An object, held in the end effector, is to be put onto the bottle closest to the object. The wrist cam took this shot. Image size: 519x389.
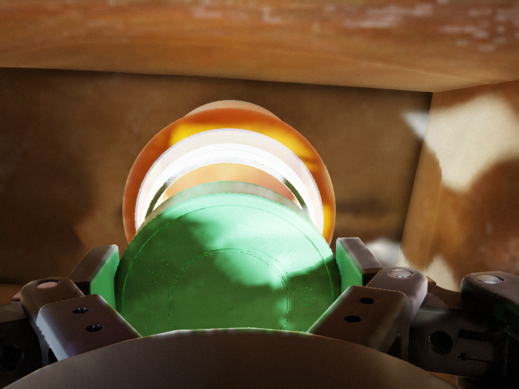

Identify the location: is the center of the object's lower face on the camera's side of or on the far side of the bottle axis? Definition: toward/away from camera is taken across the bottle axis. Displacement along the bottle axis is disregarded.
Far side
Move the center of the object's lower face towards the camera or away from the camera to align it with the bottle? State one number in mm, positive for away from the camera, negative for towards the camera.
-10
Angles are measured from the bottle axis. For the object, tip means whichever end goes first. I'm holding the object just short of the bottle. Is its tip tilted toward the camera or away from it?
Toward the camera.
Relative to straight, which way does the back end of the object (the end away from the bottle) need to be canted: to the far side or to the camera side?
Camera side
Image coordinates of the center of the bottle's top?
(228, 243)
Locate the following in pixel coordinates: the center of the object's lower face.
(228, 280)
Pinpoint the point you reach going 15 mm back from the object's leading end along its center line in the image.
(228, 300)
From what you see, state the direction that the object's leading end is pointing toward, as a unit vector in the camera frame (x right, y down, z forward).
[-0.07, -0.25, 0.97]
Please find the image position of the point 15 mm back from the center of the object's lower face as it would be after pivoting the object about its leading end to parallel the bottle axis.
(227, 297)
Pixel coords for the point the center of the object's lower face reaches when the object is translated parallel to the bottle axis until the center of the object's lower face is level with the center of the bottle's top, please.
(228, 270)
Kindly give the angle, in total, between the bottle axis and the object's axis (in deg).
4.1°
